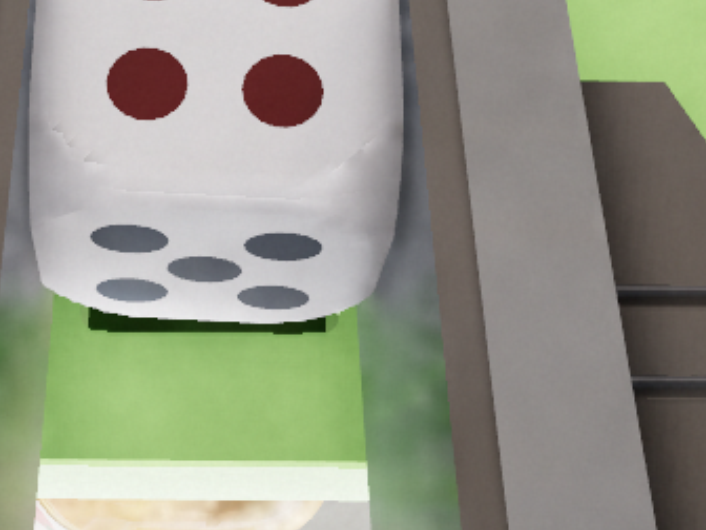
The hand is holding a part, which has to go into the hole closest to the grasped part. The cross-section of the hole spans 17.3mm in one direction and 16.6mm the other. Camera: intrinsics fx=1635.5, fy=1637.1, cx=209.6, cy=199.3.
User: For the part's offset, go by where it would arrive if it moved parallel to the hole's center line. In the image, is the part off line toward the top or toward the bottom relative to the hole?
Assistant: Toward the bottom
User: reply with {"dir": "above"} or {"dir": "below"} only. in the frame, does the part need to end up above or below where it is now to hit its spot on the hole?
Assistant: {"dir": "above"}
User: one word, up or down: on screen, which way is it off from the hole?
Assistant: down
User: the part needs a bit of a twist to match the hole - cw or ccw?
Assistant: ccw
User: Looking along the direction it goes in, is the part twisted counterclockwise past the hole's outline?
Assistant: No.
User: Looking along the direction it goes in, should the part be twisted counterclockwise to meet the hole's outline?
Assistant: Yes.
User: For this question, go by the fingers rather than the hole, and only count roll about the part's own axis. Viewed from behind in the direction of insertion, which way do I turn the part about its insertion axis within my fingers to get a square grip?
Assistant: Anticlockwise
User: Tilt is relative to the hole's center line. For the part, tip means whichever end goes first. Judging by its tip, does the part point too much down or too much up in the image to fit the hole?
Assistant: down
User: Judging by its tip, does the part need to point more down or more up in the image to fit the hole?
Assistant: up
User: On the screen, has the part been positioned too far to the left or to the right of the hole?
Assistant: It has been positioned too far to the left.
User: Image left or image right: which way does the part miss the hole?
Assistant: Image left
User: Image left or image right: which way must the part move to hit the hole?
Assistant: Image right
